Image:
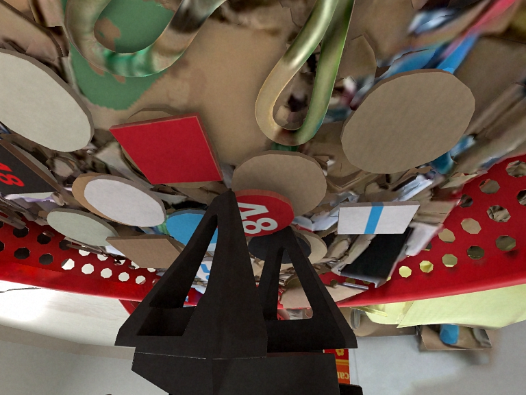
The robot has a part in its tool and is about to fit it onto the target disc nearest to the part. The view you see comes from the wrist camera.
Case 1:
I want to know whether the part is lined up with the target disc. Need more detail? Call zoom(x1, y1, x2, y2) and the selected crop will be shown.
zoom(150, 80, 410, 340)
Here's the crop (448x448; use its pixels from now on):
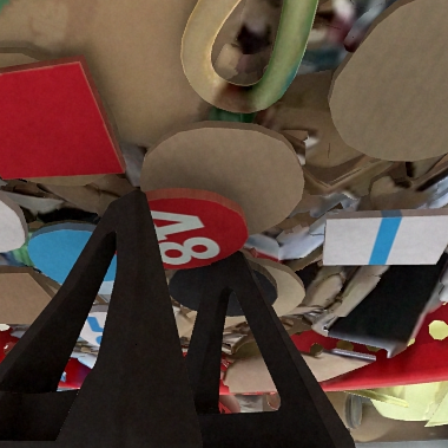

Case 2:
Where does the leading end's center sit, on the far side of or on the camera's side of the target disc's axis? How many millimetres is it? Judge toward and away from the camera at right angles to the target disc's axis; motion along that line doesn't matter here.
Far side, 15.6 mm

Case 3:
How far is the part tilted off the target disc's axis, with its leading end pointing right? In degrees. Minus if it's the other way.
-7

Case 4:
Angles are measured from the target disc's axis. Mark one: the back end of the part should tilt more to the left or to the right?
left

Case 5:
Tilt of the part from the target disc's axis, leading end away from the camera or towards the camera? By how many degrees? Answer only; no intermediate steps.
Towards, 6°

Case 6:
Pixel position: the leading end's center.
(174, 229)

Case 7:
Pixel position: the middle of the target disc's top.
(221, 191)

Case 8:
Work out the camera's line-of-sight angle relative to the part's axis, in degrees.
60°

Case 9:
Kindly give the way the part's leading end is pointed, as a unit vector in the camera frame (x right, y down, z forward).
[-0.02, -0.83, 0.56]

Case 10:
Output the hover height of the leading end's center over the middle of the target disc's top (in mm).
7.9 mm

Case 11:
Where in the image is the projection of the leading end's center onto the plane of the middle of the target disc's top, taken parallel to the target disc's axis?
(177, 213)
